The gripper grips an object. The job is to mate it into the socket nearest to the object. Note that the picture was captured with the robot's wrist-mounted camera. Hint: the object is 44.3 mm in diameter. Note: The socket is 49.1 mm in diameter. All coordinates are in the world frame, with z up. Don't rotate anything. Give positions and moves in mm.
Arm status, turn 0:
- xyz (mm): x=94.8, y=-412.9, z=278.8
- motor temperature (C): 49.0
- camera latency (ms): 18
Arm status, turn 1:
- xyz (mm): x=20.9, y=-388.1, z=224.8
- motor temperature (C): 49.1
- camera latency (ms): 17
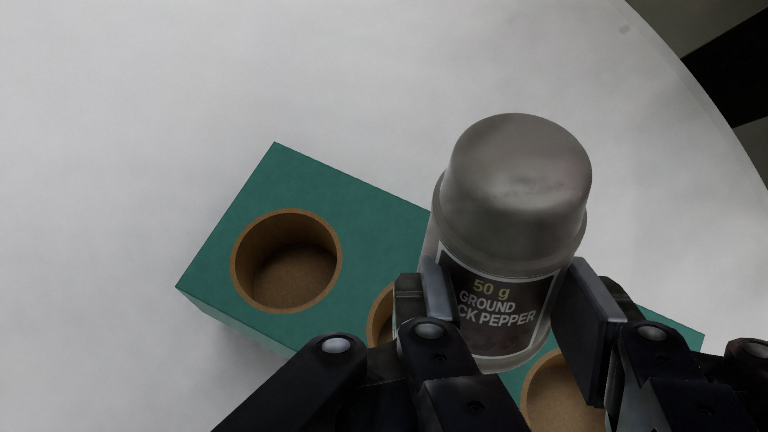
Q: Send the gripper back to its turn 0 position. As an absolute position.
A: x=94.8, y=-412.9, z=278.8
